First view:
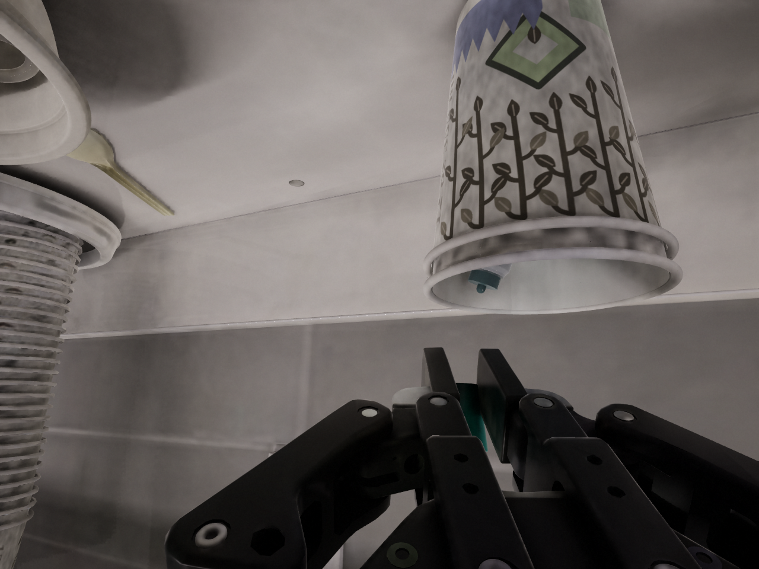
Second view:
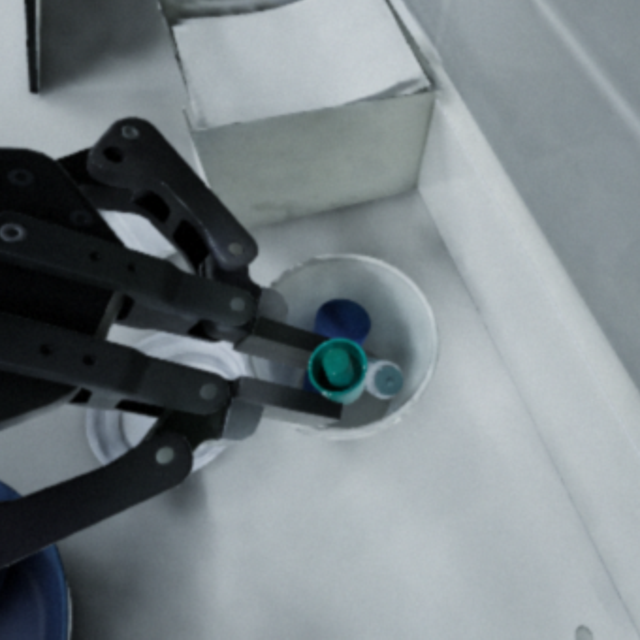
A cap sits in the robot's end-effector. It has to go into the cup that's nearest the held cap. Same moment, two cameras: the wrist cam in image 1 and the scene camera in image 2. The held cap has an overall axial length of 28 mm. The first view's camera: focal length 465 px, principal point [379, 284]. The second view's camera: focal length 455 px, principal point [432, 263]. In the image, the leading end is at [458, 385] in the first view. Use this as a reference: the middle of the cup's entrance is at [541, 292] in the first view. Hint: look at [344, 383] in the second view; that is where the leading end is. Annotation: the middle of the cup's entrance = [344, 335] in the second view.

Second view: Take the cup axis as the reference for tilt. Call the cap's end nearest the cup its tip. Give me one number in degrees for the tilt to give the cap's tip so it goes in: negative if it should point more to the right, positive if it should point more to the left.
+5°
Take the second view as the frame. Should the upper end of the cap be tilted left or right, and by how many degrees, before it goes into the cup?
Right, 5 degrees
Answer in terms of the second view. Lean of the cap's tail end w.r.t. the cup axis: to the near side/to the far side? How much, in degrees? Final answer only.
1 deg to the far side
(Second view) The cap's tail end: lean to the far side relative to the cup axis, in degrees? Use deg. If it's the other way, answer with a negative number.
1
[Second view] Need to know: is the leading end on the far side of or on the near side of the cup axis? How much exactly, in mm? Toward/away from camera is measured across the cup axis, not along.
31.4 mm to the near side
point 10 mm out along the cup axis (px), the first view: [543, 318]
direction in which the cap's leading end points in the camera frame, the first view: [0.03, -0.94, 0.33]
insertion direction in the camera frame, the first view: [0.03, -0.97, 0.25]
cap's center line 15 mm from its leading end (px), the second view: [340, 372]
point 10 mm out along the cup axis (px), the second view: [344, 327]
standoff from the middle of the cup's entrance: 35.1 mm
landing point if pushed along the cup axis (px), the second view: [344, 404]
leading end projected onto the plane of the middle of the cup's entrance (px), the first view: [457, 292]
